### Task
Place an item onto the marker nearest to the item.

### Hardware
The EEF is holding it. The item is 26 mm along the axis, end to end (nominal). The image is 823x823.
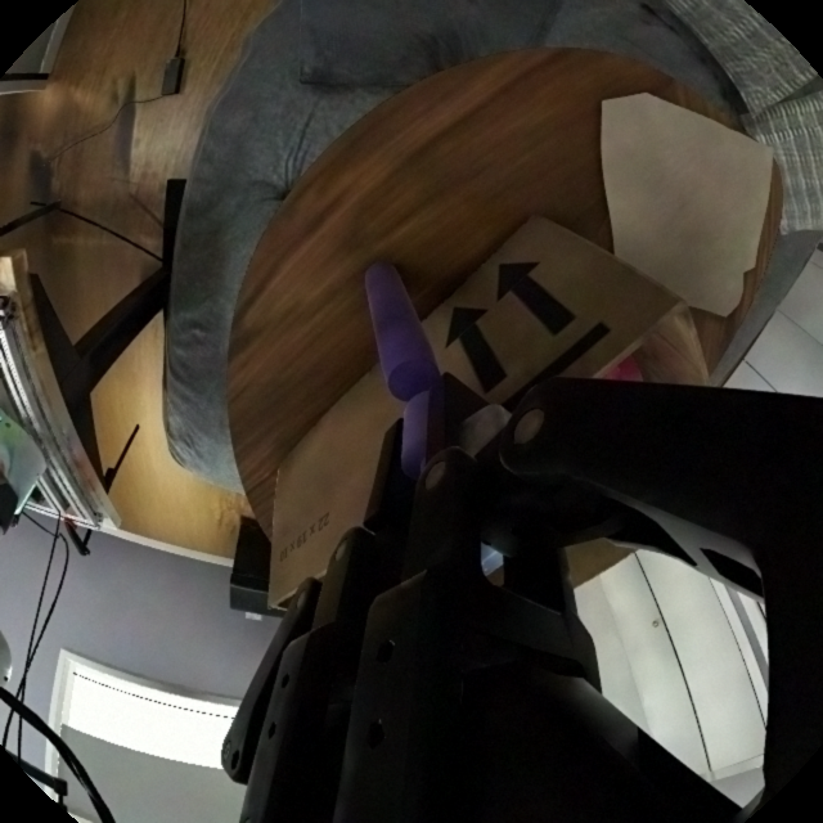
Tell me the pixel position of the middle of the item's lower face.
[432, 412]
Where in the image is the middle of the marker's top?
[414, 381]
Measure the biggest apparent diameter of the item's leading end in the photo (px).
56 px
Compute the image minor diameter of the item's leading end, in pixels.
44 px
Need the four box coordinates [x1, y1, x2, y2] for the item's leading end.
[403, 388, 459, 433]
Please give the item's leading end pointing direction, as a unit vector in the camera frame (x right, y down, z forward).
[-0.04, -0.60, 0.80]
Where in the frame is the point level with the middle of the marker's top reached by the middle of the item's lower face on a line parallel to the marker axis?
[427, 396]
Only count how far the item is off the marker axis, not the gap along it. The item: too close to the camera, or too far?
Too far
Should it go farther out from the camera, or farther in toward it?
Farther in toward the camera, 7 mm.
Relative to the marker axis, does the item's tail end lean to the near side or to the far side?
near side
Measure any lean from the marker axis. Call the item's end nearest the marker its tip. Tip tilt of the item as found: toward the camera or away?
As found, the tip is tilted 6° away from the camera.
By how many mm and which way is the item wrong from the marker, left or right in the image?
2 mm right
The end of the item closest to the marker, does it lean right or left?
It leans right.
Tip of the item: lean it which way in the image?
Left
